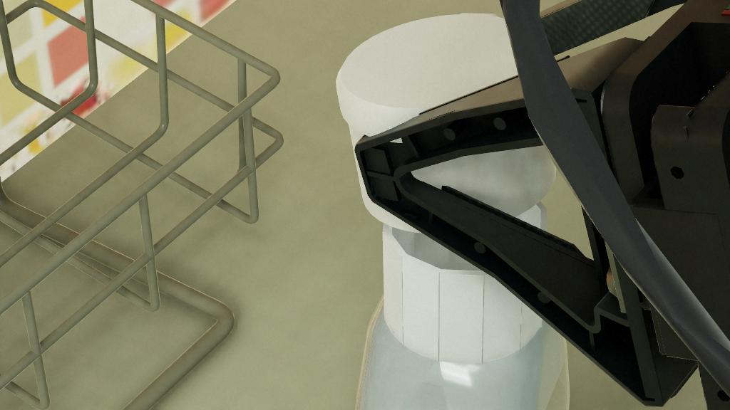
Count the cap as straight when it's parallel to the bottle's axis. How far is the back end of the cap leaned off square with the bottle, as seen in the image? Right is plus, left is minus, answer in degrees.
-8°

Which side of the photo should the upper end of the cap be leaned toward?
The right.

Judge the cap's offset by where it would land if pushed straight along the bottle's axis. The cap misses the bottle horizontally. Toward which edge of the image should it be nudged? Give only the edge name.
right

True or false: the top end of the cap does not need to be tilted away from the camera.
True

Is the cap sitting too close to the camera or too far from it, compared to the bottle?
Too far

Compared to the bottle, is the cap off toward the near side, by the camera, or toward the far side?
Toward the far side, 2.4 mm.
